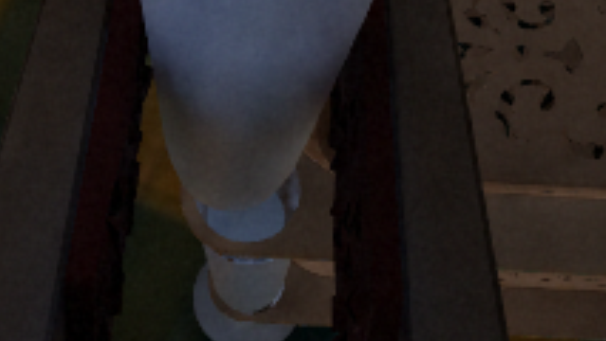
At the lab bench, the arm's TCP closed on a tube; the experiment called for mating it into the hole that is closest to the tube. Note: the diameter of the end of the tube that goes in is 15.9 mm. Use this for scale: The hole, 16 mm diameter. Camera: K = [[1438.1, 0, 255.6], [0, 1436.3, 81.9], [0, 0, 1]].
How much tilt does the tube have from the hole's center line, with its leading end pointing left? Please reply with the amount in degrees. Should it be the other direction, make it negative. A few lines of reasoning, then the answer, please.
Leading end at (231, 155)
50 mm back along its center line: (242, 74)
If it were straight, that would be at (233, 62)
The difference has a component of 8.9 px right
At about 10.12 px/mm, that's 8.9 / 10.12 = 0.9 mm
Its rear end leans asin(0.9 / 50) = 1° that way, so its leading end points left
So: 1
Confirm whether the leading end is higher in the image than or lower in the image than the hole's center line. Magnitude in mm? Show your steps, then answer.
Leading end at (231, 155), hole at (247, 189)
Gap along the axis ≈ 31.2 mm
Pushed straight in, it lands at (230, 192)
Its miss has a component of 3.3 px down in the image
Scale that way ≈ 6.43 px/mm
Offset = 3.3 / 6.43 = 0.5 mm
So: lower, 0.5 mm
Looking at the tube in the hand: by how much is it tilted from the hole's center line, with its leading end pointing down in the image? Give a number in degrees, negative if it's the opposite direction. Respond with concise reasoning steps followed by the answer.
Leading end at (231, 155)
50 mm back along its center line: (242, 74)
If it were straight, that would be at (233, 62)
The difference has a component of 11.9 px down in the image
At about 9.8 px/mm, that's 11.9 / 9.8 = 1.2 mm
Its rear end leans asin(1.2 / 50) = 1° that way, so its leading end points up in the image
So: -1
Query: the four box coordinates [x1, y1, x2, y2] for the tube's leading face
[174, 99, 288, 212]
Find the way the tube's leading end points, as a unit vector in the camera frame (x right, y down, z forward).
[-0.04, 0.21, 0.98]
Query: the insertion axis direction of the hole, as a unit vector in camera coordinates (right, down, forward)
[-0.02, 0.23, 0.97]
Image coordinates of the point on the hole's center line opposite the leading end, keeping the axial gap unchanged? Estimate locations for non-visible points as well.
(250, 151)
